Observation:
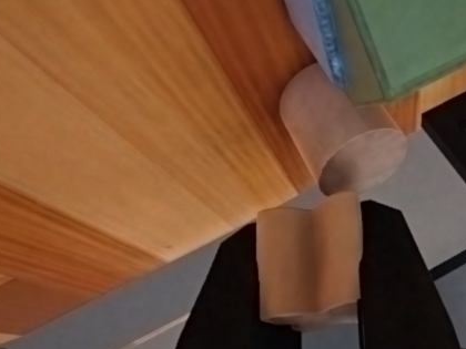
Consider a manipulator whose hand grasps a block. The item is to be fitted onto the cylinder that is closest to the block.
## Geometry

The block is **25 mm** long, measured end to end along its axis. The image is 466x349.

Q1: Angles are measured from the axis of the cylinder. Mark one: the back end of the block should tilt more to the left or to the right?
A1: right
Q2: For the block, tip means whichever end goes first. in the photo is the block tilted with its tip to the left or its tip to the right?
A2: right
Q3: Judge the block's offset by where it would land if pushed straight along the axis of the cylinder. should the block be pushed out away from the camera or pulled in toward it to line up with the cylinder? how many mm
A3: pushed out away from the camera, 5.4 mm
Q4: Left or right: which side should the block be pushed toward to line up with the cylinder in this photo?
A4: right
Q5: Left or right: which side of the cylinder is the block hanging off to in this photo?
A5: left
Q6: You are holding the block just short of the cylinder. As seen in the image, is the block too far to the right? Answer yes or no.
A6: No
